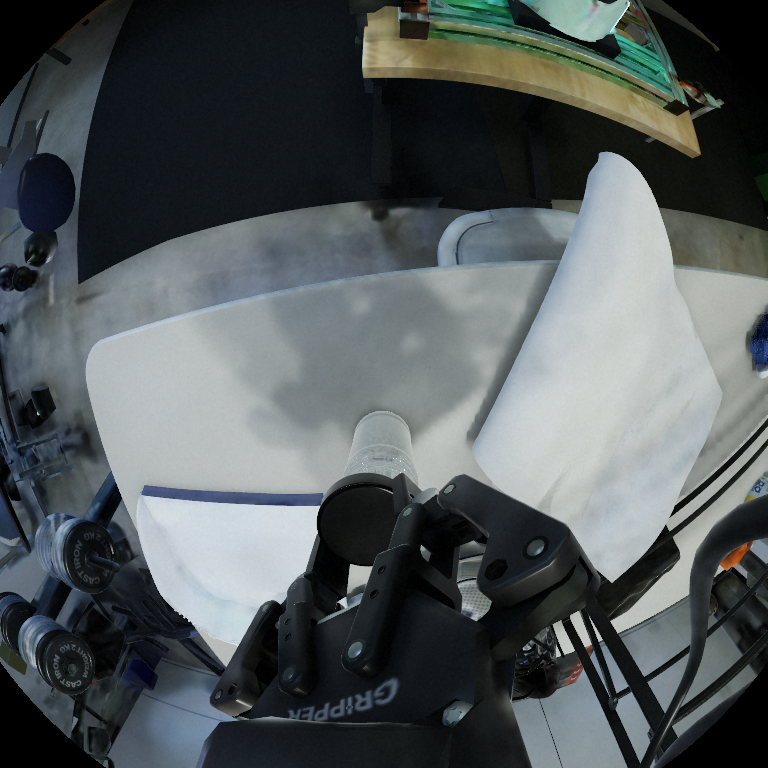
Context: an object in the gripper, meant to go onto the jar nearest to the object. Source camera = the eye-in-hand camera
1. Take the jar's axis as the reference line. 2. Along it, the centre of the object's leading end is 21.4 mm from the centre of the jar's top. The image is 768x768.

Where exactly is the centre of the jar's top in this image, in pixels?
(379, 498)

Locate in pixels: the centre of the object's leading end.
(367, 515)

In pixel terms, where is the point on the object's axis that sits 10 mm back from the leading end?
(367, 525)

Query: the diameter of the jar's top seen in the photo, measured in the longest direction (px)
74 px

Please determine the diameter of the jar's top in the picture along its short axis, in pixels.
61 px

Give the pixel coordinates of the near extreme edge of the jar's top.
(382, 465)

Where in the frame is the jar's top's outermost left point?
(342, 495)

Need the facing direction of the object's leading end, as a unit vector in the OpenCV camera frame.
[-0.02, -0.11, 0.99]

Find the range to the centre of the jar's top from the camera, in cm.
19.3 cm

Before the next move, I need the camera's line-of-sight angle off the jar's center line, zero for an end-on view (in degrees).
32.1°

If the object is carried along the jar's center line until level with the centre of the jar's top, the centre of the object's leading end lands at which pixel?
(369, 494)

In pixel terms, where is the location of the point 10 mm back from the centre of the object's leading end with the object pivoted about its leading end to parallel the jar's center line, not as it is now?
(366, 527)

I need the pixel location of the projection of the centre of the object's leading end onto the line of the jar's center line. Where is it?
(378, 519)

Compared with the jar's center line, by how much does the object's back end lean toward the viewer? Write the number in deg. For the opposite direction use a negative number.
+5.7

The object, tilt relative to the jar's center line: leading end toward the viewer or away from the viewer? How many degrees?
away, 5.7°

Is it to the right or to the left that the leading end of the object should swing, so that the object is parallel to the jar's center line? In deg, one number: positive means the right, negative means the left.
+1.4

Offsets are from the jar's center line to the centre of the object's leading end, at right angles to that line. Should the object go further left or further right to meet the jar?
right

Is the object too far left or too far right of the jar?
left

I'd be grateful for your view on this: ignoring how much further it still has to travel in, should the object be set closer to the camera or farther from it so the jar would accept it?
farther

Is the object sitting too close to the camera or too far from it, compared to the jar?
Too close
